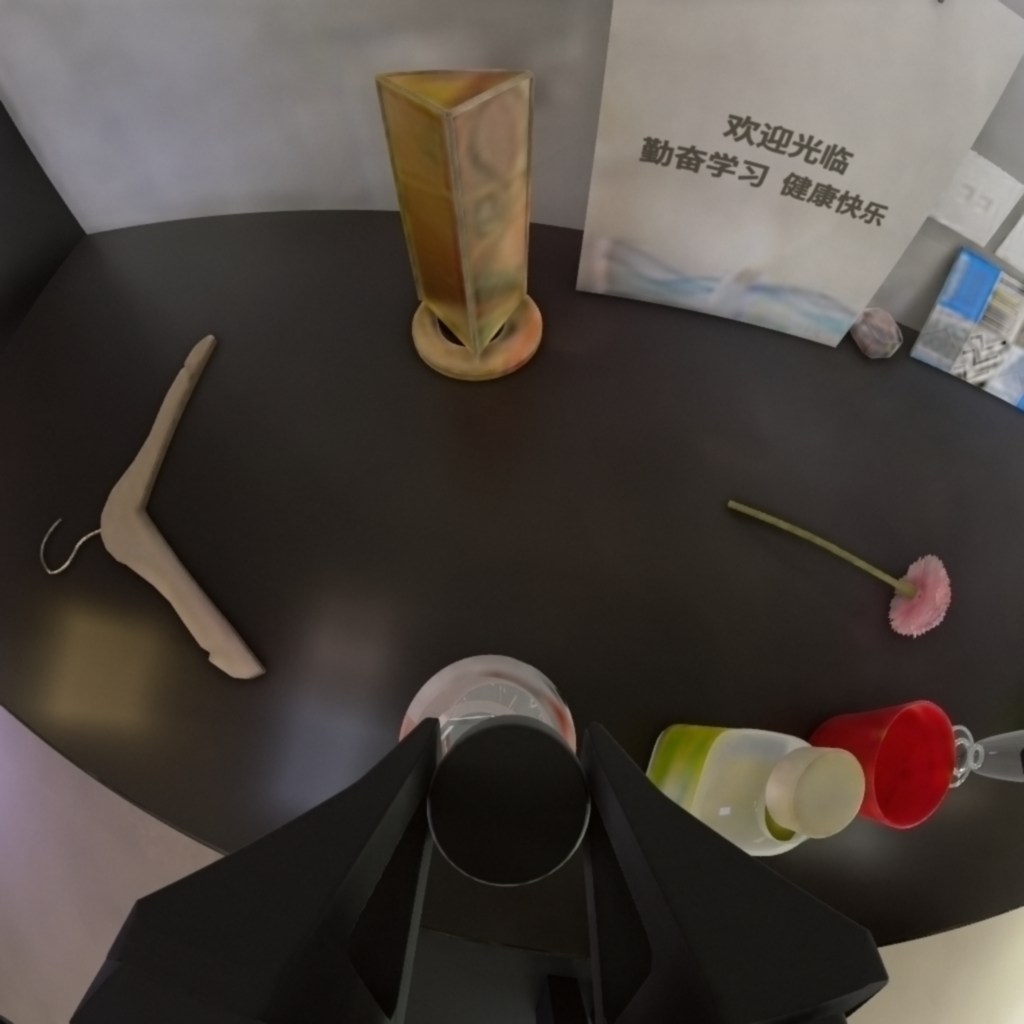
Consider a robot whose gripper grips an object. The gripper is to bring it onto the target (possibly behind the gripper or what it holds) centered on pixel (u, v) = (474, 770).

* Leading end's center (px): [509, 790]
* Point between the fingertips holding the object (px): [511, 742]
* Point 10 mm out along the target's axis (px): [470, 776]
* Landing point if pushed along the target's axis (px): [509, 779]

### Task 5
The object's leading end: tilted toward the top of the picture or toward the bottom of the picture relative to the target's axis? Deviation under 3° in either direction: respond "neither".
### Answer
Up

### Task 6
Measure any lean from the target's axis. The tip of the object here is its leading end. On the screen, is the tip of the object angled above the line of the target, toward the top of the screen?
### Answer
Yes

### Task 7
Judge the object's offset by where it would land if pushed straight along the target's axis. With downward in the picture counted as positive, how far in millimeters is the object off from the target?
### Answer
+2.1 mm

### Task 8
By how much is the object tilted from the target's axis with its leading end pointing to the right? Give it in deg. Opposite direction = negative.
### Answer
0
